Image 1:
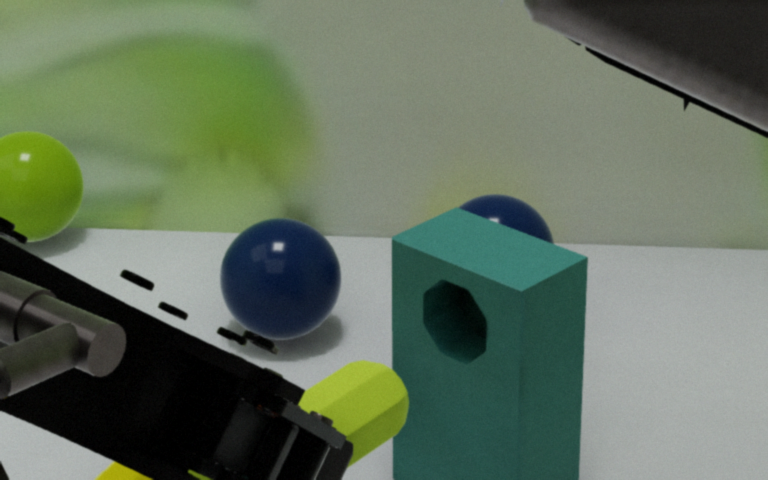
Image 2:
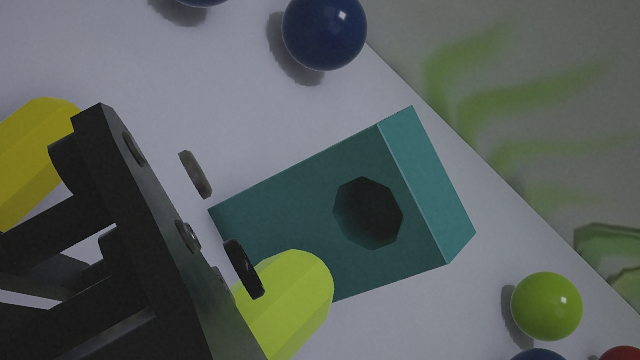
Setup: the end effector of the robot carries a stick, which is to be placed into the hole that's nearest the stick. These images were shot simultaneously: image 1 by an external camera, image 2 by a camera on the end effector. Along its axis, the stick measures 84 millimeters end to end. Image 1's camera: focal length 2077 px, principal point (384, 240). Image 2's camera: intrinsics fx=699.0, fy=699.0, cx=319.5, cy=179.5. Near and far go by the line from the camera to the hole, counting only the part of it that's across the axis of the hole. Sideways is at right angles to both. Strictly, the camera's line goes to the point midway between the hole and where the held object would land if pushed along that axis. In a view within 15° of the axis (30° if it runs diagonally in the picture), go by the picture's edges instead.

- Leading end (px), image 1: (385, 390)
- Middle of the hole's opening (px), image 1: (454, 322)
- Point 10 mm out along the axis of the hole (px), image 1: (425, 337)
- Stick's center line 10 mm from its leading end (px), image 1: (356, 409)
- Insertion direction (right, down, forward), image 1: [0.69, -0.32, 0.65]
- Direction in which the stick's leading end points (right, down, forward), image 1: [0.64, -0.37, 0.68]
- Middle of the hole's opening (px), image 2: (366, 213)
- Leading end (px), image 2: (308, 276)
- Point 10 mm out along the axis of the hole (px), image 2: (349, 226)
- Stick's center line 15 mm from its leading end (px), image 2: (274, 308)
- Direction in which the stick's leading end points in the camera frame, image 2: [0.49, -0.36, 0.79]
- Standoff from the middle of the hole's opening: 28 mm
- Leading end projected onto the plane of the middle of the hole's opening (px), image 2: (360, 234)
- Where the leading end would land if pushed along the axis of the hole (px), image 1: (469, 346)
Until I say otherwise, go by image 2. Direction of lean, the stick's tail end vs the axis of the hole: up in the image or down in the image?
Down
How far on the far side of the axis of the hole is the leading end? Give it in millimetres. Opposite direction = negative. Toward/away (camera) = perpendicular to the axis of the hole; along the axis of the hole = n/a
6
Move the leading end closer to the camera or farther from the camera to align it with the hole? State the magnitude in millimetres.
6 mm closer
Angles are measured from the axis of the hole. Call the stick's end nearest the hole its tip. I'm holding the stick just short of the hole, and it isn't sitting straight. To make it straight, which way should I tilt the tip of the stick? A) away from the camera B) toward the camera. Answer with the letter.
A
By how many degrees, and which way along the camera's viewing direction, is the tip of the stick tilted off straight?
2.9° toward the camera
